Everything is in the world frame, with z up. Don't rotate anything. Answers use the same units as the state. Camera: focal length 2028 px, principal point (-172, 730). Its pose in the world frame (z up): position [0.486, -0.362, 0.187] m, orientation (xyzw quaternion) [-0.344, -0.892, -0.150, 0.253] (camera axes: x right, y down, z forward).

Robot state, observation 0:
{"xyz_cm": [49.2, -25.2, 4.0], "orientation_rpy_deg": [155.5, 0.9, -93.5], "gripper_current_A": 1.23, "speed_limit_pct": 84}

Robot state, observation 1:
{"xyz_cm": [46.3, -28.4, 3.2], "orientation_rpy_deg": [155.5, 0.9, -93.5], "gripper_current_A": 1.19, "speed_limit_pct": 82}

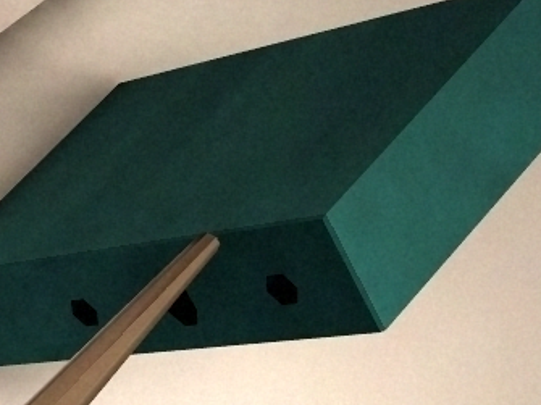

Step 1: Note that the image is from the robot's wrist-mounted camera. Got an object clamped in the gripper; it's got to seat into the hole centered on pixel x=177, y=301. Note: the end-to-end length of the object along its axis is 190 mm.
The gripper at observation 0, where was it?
[49.2, -25.2, 4.0]
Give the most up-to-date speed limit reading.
82%
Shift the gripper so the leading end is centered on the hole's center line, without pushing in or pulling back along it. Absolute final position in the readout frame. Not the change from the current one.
[46.3, -27.2, 1.2]
